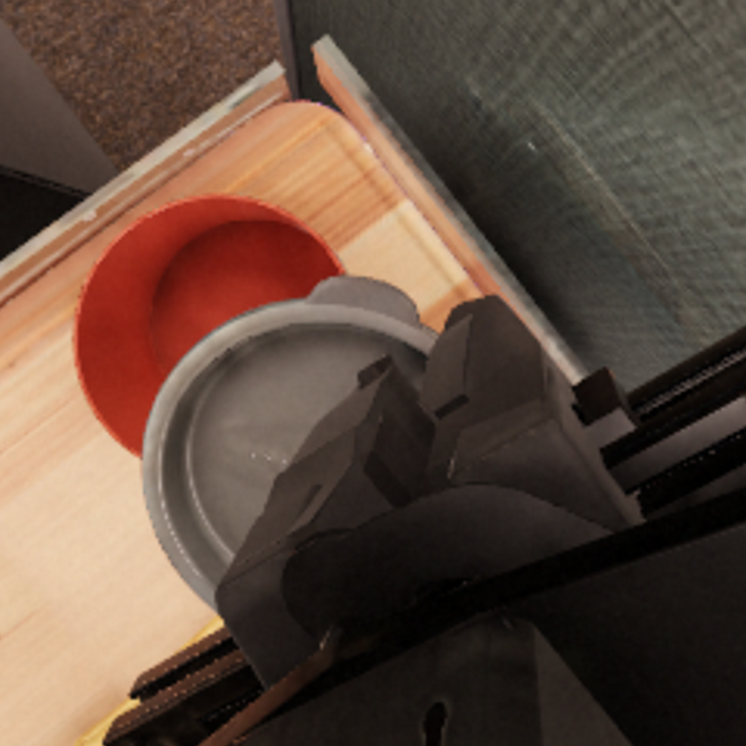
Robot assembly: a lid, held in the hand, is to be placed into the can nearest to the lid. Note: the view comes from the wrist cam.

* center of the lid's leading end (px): x=334, y=468
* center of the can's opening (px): x=217, y=335
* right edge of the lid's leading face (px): x=491, y=476

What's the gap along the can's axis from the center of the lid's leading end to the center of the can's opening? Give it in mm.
Unclear when looking along the axis: probably 17 to 34 mm. A look from the side would settle it.
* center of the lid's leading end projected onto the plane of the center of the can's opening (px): x=339, y=431

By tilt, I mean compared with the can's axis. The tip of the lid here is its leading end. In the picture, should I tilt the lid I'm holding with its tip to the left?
Yes

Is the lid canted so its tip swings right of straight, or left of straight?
Right

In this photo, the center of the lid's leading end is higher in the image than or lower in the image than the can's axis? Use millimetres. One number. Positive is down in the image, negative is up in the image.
21.5

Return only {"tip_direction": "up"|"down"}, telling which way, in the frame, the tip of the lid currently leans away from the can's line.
{"tip_direction": "up"}

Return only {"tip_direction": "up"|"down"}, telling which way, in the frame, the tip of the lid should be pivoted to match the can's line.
{"tip_direction": "down"}
